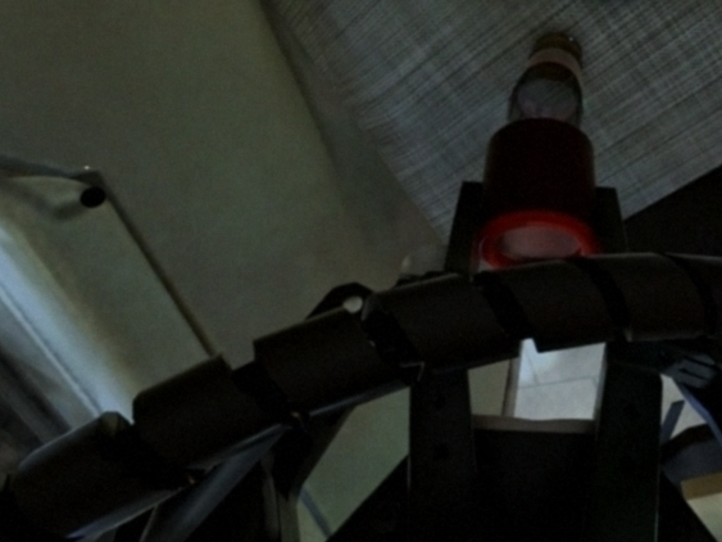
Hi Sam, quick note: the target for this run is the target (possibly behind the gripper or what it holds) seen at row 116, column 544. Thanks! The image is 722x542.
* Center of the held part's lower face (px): [539, 156]
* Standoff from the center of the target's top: 38.3 mm
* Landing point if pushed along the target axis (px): [545, 121]
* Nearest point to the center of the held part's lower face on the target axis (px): [538, 150]
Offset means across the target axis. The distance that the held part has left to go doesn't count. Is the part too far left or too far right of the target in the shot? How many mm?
Right, 0.8 mm
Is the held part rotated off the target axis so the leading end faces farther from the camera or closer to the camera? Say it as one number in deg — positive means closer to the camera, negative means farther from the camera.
25
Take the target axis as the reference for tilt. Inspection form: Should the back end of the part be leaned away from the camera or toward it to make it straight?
The back end should be leaned 25° toward the camera.
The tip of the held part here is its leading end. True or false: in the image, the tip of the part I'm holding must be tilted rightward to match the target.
True
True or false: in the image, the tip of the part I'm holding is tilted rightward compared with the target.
False
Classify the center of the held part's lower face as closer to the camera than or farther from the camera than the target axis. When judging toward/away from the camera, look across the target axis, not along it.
Farther
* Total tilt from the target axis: 26 degrees
